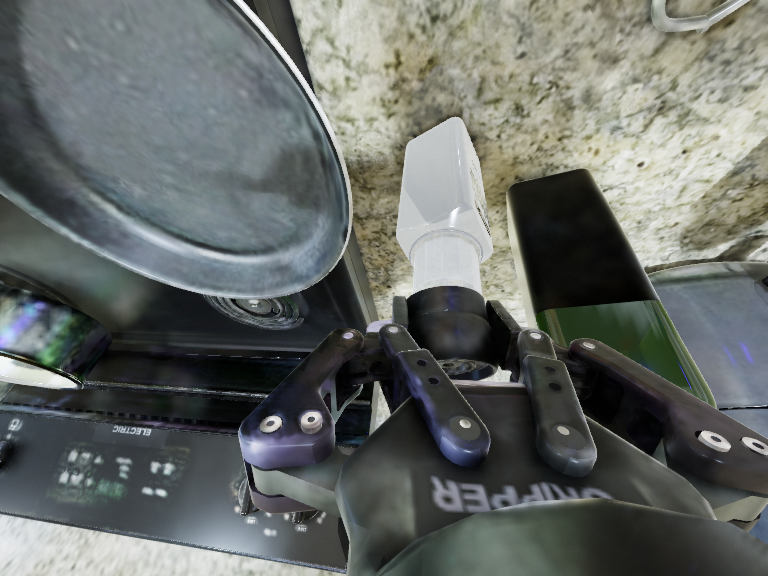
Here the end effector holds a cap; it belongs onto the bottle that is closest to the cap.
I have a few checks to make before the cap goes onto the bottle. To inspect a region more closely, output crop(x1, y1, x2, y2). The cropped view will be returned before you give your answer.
crop(370, 240, 520, 390)
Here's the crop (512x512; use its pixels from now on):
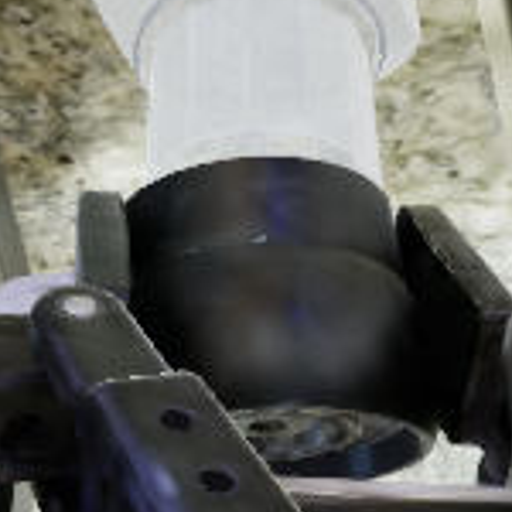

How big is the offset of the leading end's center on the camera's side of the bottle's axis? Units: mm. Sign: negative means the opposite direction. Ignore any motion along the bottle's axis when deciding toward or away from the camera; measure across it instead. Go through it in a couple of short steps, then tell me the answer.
Leading end at (248, 226), bottle at (259, 198)
Gap along the axis ≈ 7.0 mm
Pushed straight on, it lands at (248, 193)
Its miss has a component of 5.0 px closer to the camera
Scale that way ≈ 3.27 px/mm
Offset = 5.0 / 3.27 = 1.5 mm
Final answer: 1.5

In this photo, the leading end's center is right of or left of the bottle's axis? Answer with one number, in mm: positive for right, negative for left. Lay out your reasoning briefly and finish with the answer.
Leading end at (248, 226), bottle at (259, 198)
Gap along the axis ≈ 7.0 mm
Pushed straight on, it lands at (248, 193)
Its miss has a component of 10.8 px left
Scale that way ≈ 5.79 px/mm
Offset = 10.8 / 5.79 = 1.9 mm
Final answer: -1.9

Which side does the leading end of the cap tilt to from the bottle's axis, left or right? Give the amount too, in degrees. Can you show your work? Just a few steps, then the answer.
Leading end at (248, 226)
30 mm back along its center line: (264, 397)
If it were straight, that would be at (251, 389)
The difference has a component of 13.5 px right
At about 6.59 px/mm, that's 13.5 / 6.59 = 2.0 mm
Its rear end leans asin(2.0 / 30) = 4° that way, so its leading end points left
Final answer: 4 degrees left

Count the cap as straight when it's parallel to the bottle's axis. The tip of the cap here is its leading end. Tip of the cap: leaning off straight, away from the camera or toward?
Toward
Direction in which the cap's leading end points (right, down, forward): [0.02, -0.85, 0.52]
